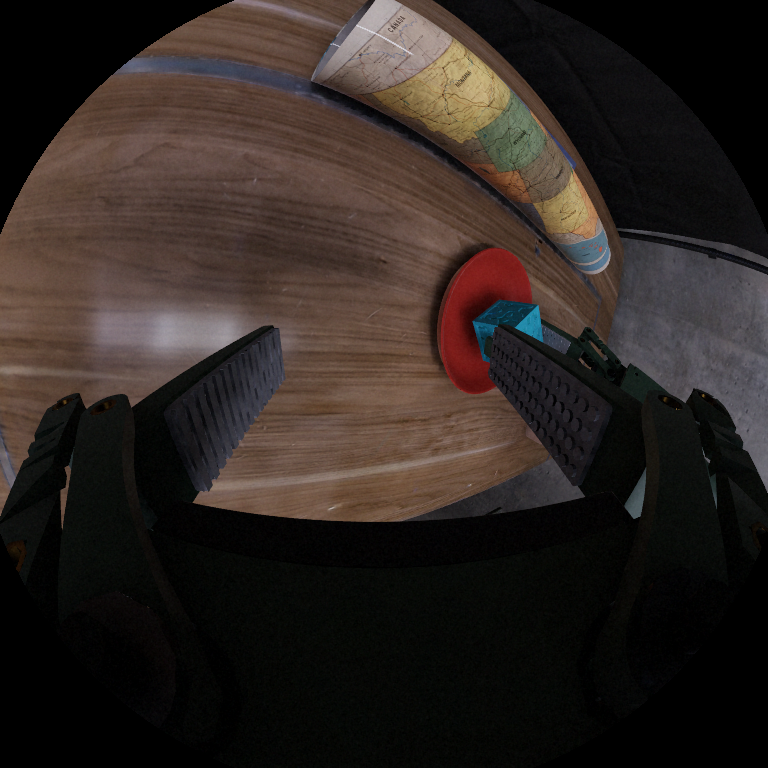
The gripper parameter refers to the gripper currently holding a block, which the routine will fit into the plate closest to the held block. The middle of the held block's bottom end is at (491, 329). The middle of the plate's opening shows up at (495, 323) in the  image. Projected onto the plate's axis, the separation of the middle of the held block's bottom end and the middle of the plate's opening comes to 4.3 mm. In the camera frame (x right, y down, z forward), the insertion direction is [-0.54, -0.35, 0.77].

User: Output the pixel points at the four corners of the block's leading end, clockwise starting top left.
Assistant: (472, 321), (499, 299), (507, 337), (483, 360)
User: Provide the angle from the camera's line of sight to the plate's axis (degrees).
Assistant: 55.9 degrees
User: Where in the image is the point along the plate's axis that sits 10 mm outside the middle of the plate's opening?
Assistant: (502, 325)
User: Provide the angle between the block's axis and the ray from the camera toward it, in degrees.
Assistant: 53.6 degrees
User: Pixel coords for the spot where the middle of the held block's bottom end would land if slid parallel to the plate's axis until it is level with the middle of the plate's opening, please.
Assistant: (488, 328)
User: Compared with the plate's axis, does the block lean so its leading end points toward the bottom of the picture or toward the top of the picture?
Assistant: Down
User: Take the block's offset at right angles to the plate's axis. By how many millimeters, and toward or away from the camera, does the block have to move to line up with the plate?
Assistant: 11.7 mm away from the camera.
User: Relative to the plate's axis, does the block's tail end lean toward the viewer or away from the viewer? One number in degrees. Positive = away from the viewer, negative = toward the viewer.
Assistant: -1.8
